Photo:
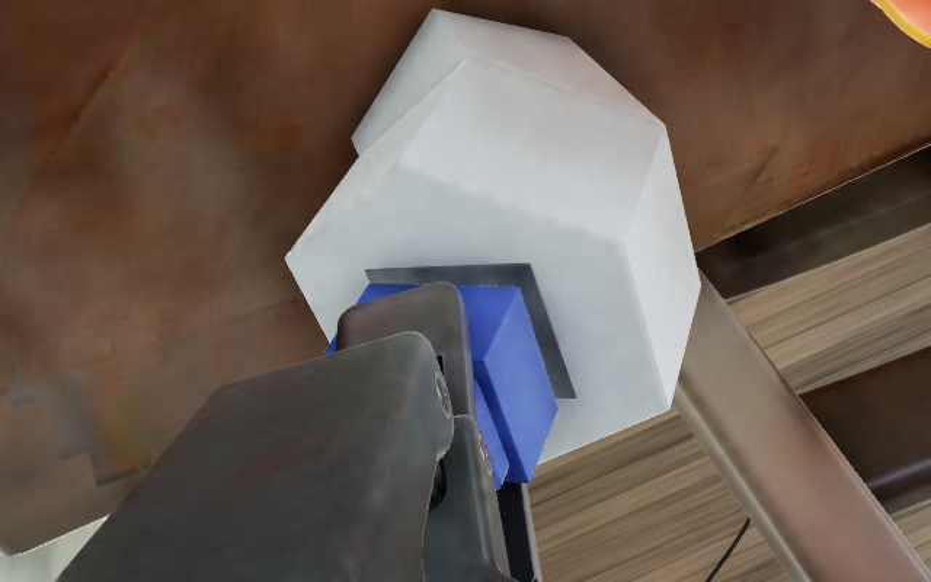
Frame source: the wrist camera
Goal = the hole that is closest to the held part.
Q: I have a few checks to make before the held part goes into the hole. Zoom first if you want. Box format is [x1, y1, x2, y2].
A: [230, 90, 670, 530]
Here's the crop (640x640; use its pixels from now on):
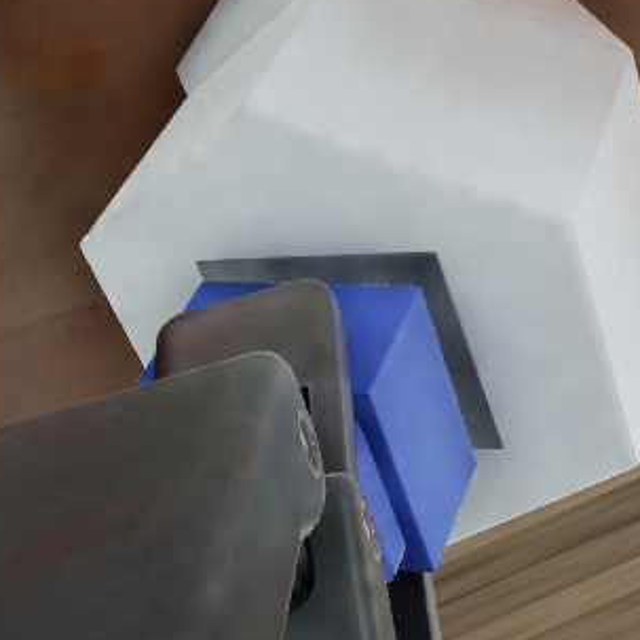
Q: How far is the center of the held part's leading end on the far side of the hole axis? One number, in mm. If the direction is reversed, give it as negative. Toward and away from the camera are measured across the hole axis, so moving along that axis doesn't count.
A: 1.7
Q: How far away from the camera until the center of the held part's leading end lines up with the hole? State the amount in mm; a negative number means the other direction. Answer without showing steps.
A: -1.7
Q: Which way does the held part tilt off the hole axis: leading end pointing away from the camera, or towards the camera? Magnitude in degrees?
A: 1 deg towards
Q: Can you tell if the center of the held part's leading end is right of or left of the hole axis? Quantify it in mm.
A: 0.2 mm left
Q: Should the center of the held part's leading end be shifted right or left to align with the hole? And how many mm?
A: 0.2 mm right
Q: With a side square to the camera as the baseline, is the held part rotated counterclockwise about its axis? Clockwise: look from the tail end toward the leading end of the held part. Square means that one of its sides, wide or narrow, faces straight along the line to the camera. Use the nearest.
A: Yes
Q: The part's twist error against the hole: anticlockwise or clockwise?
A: The twist error is clockwise.
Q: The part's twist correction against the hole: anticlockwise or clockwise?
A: The twist correction is anticlockwise.
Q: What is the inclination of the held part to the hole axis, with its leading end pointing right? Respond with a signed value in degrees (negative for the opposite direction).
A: 1
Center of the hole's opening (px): (351, 356)
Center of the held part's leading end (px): (341, 372)
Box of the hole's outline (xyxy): [194, 251, 504, 449]
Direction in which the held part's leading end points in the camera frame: [0.36, -0.65, 0.67]
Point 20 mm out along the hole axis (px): (298, 466)
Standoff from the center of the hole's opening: 1.9 mm
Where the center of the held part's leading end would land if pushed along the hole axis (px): (346, 362)
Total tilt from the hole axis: 2 deg
